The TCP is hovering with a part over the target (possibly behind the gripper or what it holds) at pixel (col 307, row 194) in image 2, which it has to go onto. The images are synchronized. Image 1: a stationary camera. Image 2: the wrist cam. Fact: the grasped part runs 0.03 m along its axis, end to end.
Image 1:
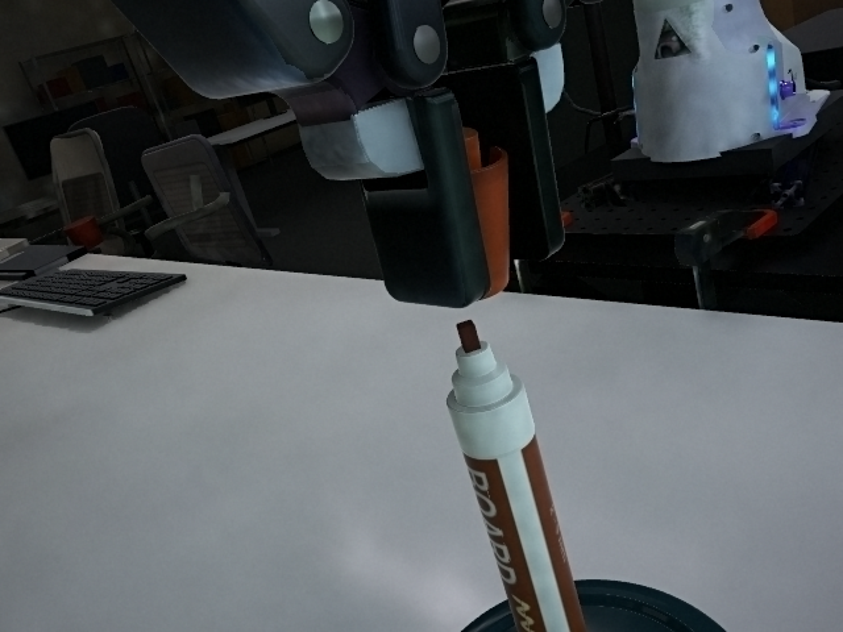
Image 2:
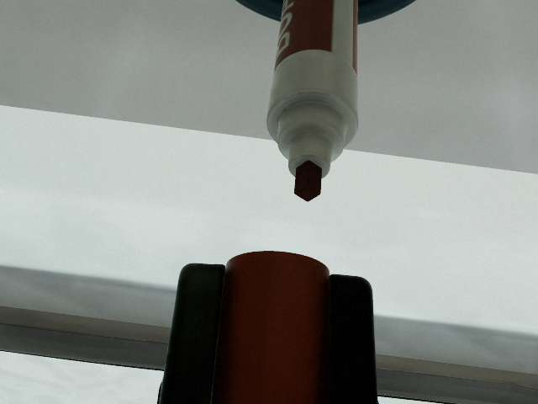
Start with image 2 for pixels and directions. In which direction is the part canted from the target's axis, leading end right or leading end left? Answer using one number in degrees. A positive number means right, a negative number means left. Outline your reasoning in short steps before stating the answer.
Leading end at (277,269)
20 mm back along its center line: (269,387)
If it were straight, that would be at (267,379)
The difference has a component of 2.6 px right
At about 6.36 px/mm, that's 2.6 / 6.36 = 0.4 mm
Its tail end leans asin(0.4 / 20) = 1° that way, so its leading end points left
Answer: -1
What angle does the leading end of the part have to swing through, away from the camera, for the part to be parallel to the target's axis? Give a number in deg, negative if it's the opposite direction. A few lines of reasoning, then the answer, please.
If it were straight, the part would be seen about 58° from end-on
It's seen about 71° from end-on
Its tail end leans 71 - 58 = 13° away from the camera, so its leading end points towards the camera
Answer: 13
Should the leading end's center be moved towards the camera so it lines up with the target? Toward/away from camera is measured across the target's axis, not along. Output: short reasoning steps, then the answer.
Image 2: leading end at (277,269), target at (307,194)
Image 1: leading end at (463,282), target at (464,323)
Let g be the gap along the axis, d the offset away from image 2's camera, and s the offset to the right in image 2
s ≈ -4.1 mm
In image 2 it looks 13.3 mm out along the axis: 0.78 g + 0.63 d + 0.01 s = 13.3
In image 1 it looks 8.1 mm out along the axis: 0.92 g - 0.26 d + 0.28 s = 8.1
Solving: g = 11.9 mm, d = 6.5 mm
Answer: Yes
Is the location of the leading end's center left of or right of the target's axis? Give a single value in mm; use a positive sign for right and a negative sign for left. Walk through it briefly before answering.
Leading end at (277,269), target at (307,194)
Gap along the axis ≈ 11.8 mm
Pushed straight on, it lands at (282,214)
Its miss has a component of 22.5 px left
Scale that way ≈ 5.52 px/mm
Offset = 22.5 / 5.52 = 4.1 mm
Answer: -4.1
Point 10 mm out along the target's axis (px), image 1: (452,281)
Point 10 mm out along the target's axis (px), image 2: (304,240)
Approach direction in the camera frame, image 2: [0.09, -0.78, 0.62]
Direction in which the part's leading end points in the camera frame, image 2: [0.07, -0.90, 0.43]
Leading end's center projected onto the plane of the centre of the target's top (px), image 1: (478,334)
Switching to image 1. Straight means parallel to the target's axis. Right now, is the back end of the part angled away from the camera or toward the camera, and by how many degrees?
Toward the camera, 8 degrees
